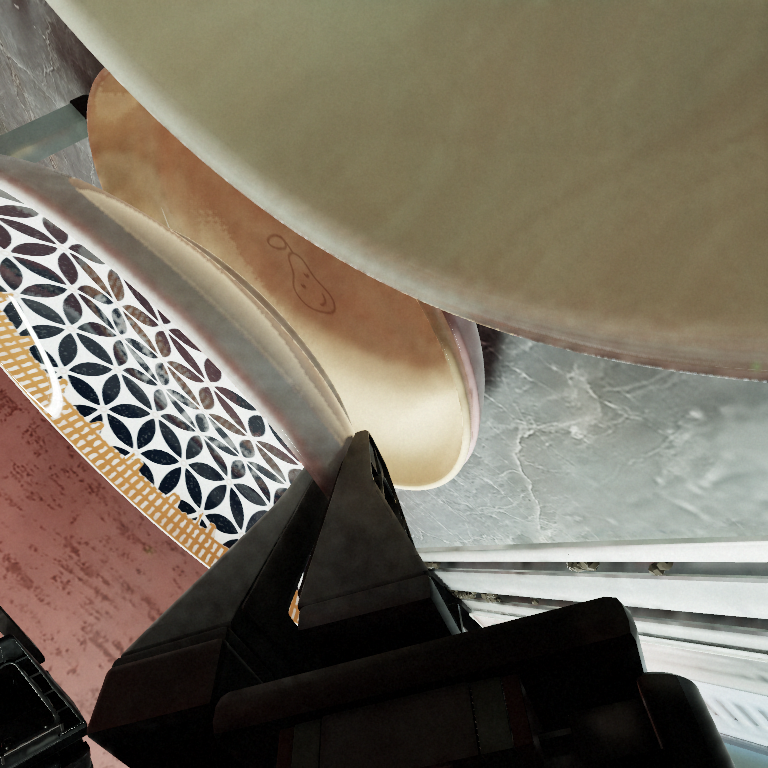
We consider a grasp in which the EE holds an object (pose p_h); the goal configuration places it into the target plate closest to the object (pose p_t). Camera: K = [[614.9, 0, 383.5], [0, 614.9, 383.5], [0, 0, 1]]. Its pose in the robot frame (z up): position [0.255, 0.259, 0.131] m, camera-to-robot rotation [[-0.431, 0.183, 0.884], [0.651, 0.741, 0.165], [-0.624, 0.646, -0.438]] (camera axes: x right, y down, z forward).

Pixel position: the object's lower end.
(221, 369)
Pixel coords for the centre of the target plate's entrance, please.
(264, 315)
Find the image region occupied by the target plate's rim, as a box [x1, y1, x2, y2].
[90, 67, 461, 484]
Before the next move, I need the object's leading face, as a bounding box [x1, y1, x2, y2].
[93, 213, 359, 490]
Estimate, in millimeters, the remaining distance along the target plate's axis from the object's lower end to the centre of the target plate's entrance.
31.5 mm
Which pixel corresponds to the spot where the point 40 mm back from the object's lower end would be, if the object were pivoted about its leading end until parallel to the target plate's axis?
(134, 445)
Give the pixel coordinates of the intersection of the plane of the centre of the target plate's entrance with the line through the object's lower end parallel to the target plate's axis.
(281, 318)
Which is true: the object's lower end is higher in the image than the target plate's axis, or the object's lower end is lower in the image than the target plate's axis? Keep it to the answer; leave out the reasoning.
Lower
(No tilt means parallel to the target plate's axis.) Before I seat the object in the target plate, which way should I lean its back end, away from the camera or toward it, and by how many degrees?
Away from the camera, by 5 degrees.
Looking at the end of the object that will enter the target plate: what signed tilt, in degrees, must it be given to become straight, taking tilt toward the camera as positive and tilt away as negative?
5°
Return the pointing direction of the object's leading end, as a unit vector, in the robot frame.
[0.09, -0.02, -1.00]
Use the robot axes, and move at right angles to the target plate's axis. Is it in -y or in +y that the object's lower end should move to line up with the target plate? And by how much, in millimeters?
-y, 5.5 mm
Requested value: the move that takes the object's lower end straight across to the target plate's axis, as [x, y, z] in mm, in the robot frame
[10.6, -5.5, 0.0]
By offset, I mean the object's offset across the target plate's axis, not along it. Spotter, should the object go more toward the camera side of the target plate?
No
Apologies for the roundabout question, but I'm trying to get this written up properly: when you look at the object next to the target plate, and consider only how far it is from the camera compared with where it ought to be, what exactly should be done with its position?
Move it farther from the camera
